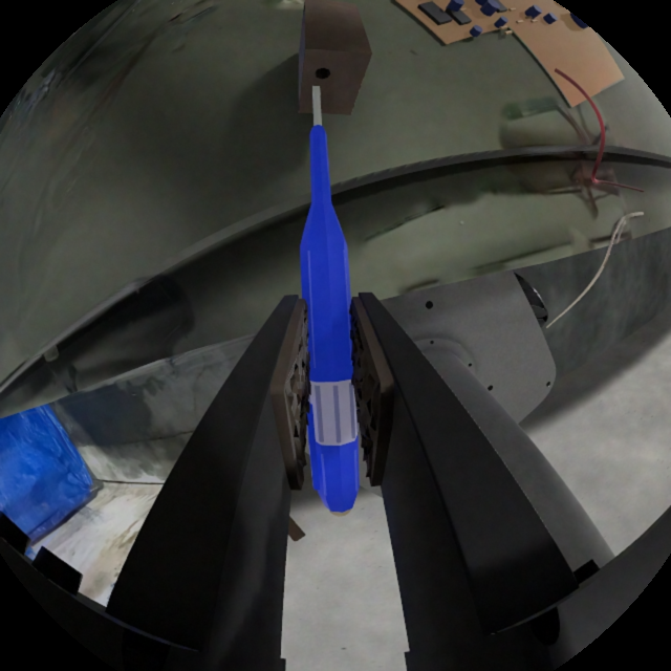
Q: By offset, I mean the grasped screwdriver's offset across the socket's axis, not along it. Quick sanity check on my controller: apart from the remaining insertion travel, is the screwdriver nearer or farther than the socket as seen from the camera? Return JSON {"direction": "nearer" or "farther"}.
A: {"direction": "farther"}
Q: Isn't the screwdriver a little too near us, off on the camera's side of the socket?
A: No
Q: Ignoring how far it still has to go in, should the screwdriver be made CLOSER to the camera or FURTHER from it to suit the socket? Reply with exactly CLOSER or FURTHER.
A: CLOSER
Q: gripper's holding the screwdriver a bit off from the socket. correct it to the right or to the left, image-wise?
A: to the right
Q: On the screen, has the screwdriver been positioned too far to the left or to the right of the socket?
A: It has been positioned too far to the left.
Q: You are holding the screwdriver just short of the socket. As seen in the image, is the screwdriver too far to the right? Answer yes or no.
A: No
